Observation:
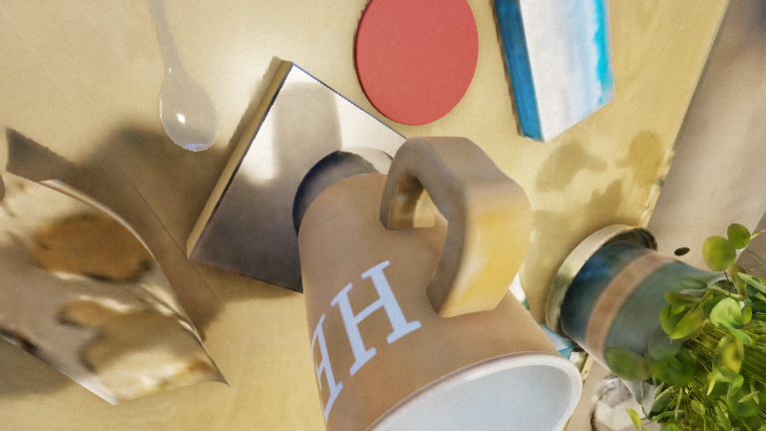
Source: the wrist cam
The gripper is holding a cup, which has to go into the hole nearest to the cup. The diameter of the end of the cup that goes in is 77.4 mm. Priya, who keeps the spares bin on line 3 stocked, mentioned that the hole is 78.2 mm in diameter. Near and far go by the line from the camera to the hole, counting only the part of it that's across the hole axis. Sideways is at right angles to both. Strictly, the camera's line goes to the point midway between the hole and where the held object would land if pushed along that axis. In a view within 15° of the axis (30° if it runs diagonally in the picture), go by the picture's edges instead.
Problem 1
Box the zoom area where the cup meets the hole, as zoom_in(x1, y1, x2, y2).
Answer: zoom_in(220, 1, 650, 431)
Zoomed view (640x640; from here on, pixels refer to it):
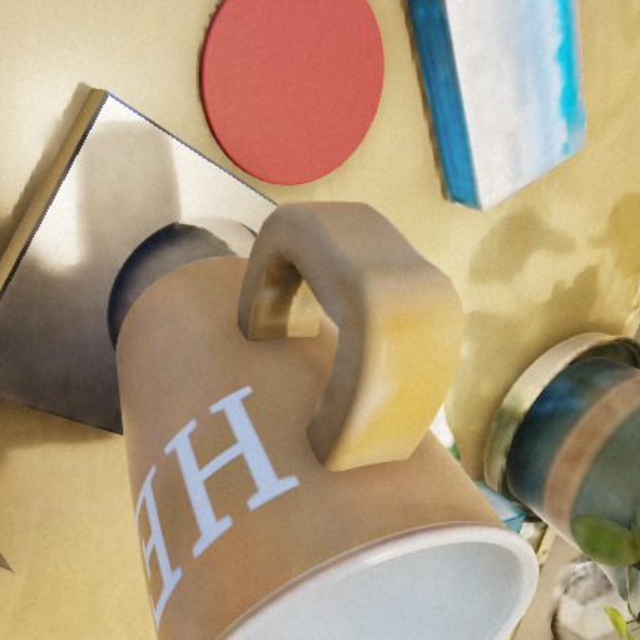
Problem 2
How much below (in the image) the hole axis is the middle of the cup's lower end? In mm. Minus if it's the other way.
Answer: 5.5
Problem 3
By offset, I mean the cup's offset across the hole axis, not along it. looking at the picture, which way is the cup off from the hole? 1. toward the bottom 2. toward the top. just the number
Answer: 1
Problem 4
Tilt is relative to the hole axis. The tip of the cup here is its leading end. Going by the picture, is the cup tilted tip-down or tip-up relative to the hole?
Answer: tip-up
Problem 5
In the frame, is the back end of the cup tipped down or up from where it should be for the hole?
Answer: down
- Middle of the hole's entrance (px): [201, 308]
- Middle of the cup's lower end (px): [211, 338]
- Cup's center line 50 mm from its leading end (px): [254, 426]
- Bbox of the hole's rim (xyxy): [107, 215, 282, 392]
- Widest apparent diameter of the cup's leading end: 190 px
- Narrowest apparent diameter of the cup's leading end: 146 px
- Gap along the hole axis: 17.9 mm
